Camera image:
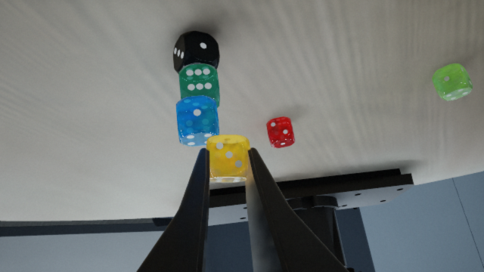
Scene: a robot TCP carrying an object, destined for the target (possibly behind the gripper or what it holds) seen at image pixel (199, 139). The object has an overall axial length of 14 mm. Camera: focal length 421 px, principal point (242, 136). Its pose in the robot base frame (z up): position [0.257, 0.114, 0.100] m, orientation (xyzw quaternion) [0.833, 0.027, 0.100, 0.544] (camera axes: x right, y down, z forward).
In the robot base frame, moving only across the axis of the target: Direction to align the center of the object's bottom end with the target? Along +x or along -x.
-x

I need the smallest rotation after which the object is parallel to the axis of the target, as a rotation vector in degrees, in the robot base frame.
[-9, 5, 0]

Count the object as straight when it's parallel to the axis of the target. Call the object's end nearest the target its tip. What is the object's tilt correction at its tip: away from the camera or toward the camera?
The tip needs 8° away from the camera.

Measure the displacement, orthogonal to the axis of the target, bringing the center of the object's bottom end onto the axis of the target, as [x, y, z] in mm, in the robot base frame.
[-8.9, -4.4, 0.0]

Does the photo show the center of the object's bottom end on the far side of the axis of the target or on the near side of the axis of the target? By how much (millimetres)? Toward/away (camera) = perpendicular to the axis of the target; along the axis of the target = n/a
near side, 3 mm

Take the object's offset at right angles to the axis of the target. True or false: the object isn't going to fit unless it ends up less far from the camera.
False

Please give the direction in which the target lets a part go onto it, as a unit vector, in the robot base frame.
[0.00, 0.00, -1.00]

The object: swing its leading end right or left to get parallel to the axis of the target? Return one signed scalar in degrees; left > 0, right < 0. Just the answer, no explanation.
+6

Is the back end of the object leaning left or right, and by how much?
Left, 6°
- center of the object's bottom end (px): (227, 139)
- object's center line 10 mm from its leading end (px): (227, 168)
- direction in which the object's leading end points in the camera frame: [-0.02, -0.97, 0.26]
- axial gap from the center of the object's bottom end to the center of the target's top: 2 mm
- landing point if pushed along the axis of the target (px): (226, 132)
